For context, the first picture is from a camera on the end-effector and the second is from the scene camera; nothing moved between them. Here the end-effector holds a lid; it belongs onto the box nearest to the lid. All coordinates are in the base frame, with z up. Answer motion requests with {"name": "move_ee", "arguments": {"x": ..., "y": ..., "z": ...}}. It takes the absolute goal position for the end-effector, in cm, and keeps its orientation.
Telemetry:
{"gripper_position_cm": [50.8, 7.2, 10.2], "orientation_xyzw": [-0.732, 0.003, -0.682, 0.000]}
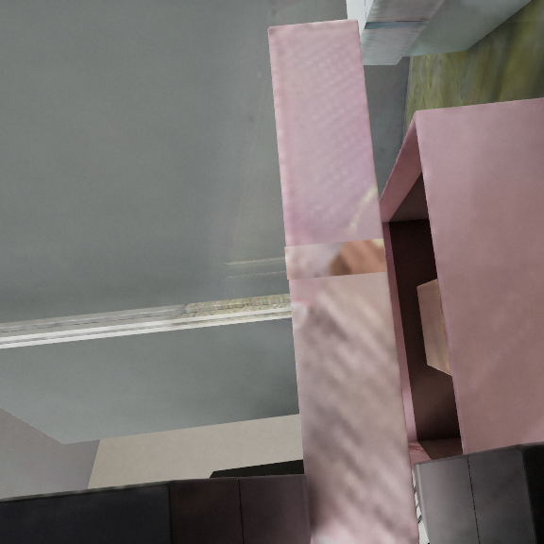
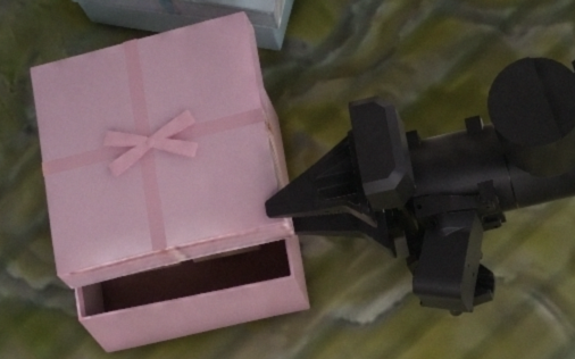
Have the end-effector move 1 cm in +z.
{"name": "move_ee", "arguments": {"x": 50.8, "y": 7.2, "z": 11.2}}
